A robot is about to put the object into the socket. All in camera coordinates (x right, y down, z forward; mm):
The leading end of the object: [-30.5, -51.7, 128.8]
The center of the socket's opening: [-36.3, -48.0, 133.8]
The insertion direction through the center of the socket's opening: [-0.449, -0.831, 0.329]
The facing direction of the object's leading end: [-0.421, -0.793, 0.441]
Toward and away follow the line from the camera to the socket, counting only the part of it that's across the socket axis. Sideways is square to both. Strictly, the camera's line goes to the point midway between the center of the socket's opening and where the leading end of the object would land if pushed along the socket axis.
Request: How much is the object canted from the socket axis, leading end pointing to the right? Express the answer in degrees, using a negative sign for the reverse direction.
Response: 1
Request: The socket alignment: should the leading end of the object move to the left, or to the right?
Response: left
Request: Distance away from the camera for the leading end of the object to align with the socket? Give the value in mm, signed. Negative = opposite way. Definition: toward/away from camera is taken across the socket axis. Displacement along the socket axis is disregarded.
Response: 5.3
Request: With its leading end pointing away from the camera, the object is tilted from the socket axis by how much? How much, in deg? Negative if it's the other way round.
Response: 7
